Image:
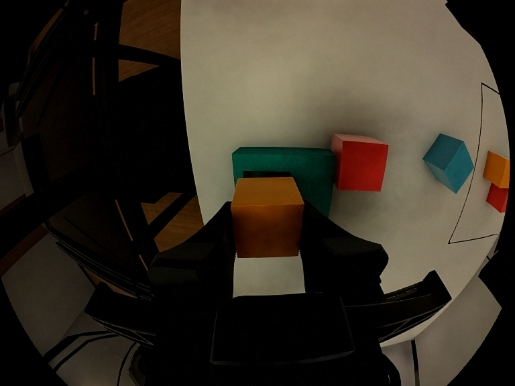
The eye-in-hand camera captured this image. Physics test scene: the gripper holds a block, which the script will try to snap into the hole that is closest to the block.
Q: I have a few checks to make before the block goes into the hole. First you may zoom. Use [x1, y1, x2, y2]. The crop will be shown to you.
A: [210, 140, 320, 250]
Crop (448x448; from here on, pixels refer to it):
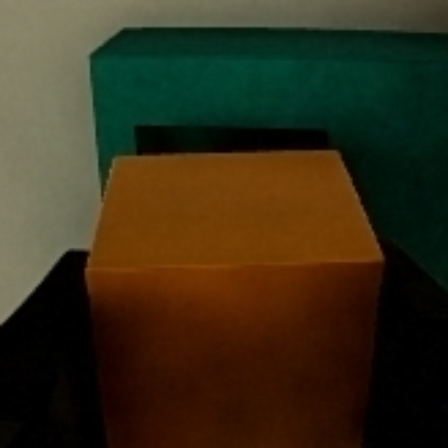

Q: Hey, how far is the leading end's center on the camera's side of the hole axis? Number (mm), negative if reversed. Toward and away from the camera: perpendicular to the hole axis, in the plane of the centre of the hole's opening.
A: 4.5

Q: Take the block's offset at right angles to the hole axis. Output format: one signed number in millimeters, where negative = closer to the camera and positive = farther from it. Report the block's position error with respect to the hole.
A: -4.5

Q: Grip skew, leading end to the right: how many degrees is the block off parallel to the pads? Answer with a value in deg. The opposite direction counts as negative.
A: 0

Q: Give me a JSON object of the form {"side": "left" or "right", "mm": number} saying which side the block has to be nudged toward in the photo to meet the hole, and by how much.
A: {"side": "left", "mm": 1.3}

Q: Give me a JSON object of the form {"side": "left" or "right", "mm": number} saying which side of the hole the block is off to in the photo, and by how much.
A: {"side": "right", "mm": 1.3}

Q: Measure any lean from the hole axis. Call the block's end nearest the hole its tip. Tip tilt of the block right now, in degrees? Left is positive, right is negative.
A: +9°

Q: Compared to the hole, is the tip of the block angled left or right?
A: Left.

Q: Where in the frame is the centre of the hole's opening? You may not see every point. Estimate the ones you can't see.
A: [232, 215]

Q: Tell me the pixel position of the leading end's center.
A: [228, 250]

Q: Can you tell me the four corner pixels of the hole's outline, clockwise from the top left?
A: [134, 125], [329, 129], [322, 300], [146, 290]

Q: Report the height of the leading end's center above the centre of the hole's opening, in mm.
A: 23.1 mm

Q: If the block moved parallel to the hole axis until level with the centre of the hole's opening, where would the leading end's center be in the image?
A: [243, 199]

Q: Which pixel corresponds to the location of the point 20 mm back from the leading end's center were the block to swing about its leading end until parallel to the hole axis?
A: [212, 307]
